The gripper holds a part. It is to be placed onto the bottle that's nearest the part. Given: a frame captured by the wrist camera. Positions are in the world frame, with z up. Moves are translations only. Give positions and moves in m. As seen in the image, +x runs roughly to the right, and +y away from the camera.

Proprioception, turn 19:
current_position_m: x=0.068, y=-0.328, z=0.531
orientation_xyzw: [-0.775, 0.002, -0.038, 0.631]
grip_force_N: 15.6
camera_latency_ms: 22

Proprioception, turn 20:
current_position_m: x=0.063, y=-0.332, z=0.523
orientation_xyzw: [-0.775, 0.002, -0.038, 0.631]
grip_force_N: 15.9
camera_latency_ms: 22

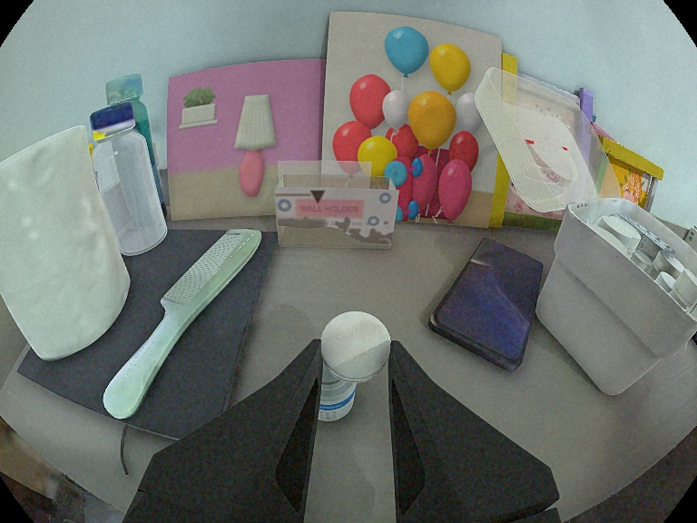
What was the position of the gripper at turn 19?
x=0.068, y=-0.328, z=0.531
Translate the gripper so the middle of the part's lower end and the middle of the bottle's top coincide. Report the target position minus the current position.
x=-0.012, y=0.002, z=-0.015
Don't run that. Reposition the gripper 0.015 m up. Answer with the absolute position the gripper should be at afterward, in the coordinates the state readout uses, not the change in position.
x=0.063, y=-0.332, z=0.538
